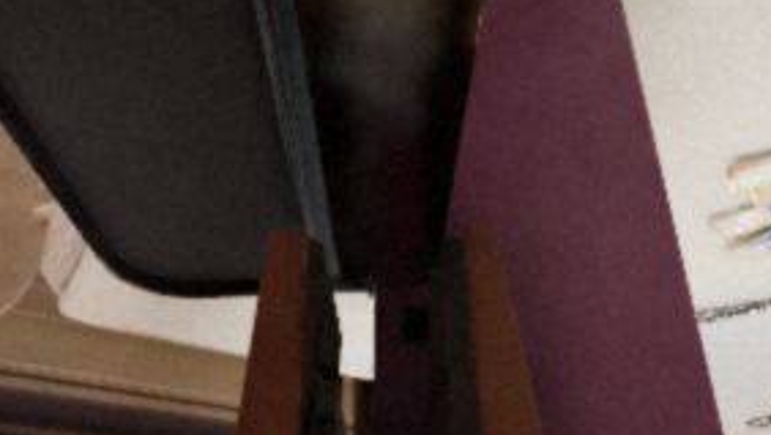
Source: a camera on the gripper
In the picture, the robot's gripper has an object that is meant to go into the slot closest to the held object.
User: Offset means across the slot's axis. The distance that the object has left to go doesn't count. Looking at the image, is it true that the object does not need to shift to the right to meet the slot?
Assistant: No
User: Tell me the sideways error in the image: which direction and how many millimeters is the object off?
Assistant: Left, 11 mm
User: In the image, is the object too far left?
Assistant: Yes
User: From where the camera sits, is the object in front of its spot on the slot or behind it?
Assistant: in front
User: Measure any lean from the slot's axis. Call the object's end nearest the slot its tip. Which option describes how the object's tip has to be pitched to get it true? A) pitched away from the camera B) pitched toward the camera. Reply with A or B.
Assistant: B
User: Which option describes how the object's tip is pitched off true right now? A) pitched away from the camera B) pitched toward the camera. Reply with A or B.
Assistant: A
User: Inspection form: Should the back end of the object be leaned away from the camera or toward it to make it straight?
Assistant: The back end should be leaned 12° away from the camera.
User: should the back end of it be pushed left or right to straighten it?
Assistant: left
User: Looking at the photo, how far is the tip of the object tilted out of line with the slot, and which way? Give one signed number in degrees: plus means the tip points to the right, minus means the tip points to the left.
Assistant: -2°
